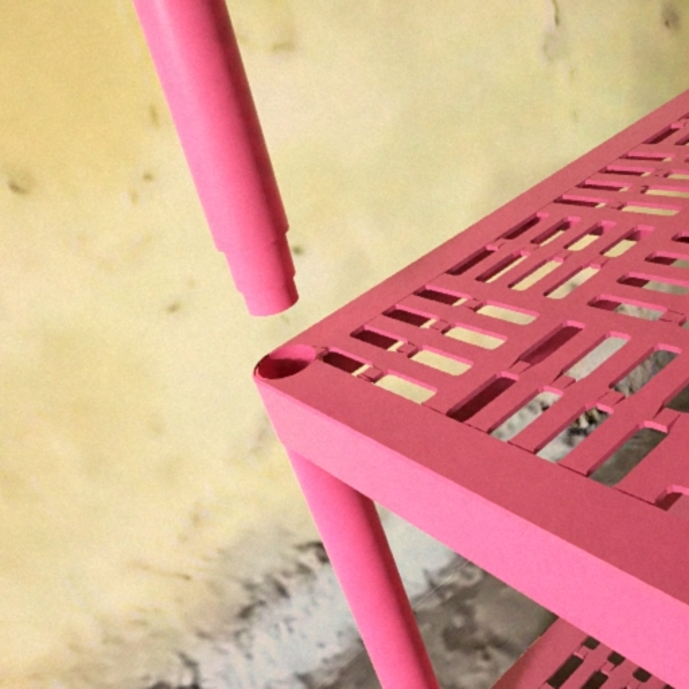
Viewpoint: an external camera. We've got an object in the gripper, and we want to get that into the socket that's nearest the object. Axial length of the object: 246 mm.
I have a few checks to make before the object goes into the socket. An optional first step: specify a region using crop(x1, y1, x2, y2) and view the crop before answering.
crop(130, 90, 460, 420)
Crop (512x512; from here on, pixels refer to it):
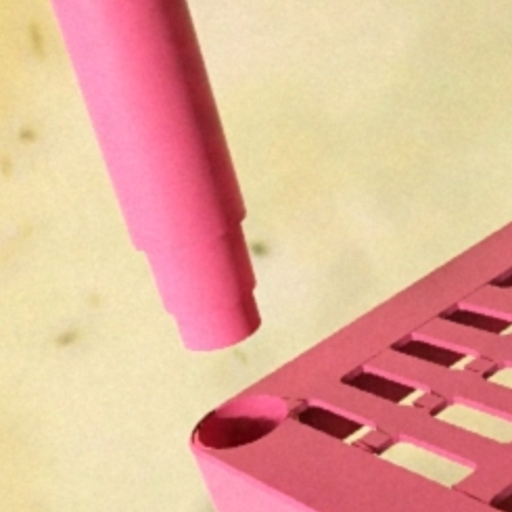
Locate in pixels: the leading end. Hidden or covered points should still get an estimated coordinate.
(221, 331)
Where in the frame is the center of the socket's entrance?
(242, 422)
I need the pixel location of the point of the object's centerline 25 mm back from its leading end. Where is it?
(188, 225)
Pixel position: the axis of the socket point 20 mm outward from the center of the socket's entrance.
(213, 346)
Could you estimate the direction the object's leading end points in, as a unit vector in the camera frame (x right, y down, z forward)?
[0.23, 0.85, 0.47]
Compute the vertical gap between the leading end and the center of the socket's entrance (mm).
23
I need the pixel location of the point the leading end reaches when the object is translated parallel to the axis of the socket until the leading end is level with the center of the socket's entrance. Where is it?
(254, 417)
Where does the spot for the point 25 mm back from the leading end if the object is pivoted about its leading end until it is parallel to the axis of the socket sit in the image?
(182, 226)
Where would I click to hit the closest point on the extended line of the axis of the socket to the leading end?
(209, 335)
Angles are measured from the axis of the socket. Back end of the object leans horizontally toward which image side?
Right
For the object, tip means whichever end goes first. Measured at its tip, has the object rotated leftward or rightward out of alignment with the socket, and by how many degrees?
Leftward, 3°
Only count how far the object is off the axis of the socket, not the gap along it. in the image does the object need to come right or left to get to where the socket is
left
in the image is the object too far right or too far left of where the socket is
too far right
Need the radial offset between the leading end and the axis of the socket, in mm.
3
